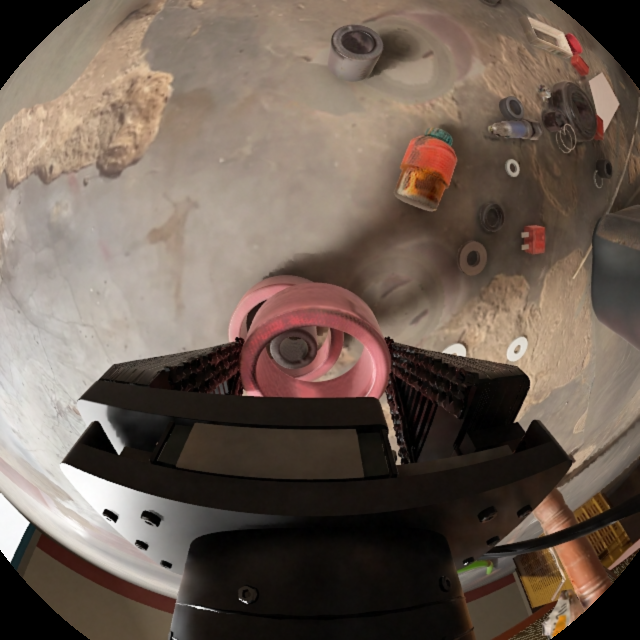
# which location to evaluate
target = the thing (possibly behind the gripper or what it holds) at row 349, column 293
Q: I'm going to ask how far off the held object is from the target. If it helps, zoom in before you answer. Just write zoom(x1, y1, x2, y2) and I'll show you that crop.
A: zoom(220, 240, 400, 420)
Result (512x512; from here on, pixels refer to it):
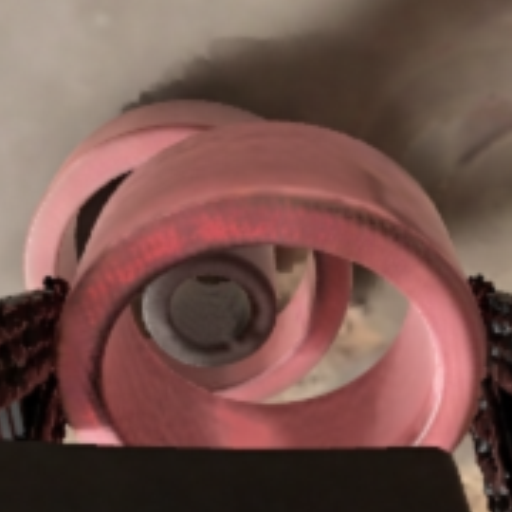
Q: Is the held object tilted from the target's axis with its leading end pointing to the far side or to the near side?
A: Near side
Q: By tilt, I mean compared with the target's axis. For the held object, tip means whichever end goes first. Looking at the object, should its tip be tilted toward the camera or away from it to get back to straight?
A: away
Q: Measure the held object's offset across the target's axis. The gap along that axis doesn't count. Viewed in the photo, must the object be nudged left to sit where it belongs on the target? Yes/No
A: Yes
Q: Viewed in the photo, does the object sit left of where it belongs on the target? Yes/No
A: No
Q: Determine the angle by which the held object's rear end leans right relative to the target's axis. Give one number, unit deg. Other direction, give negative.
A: -1.2
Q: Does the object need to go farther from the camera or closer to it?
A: Farther from the camera, by 10 mm.
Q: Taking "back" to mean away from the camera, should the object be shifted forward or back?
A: back
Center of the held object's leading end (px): (269, 294)
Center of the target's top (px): (210, 312)
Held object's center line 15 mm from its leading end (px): (270, 342)
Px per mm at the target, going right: 4.9
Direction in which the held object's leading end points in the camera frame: [-0.02, -0.48, 0.88]
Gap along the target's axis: 10 mm
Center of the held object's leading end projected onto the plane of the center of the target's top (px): (268, 270)
